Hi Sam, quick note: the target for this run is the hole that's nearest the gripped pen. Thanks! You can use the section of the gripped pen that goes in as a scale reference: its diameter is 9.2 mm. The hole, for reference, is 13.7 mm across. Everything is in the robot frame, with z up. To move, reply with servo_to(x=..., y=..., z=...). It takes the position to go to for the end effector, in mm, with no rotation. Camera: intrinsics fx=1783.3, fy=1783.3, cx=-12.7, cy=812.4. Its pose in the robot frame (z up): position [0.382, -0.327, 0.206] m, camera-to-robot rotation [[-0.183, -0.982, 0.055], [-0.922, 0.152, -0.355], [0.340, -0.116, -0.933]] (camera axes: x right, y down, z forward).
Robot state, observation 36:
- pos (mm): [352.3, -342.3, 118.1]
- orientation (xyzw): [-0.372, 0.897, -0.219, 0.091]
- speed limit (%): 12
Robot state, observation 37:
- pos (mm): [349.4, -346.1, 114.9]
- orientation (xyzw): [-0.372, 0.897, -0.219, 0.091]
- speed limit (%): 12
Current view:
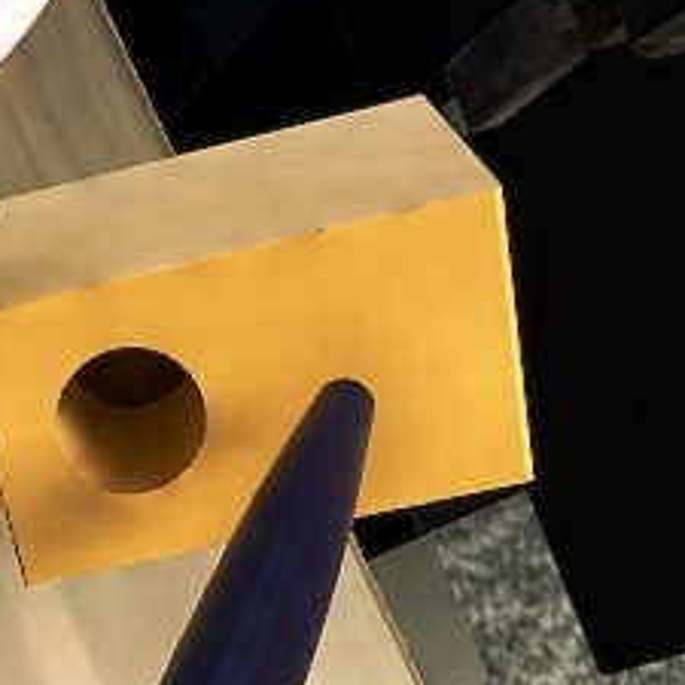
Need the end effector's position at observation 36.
[352.3, -342.3, 118.1]

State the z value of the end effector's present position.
114.9

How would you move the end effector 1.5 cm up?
servo_to(x=349.4, y=-346.1, z=129.9)
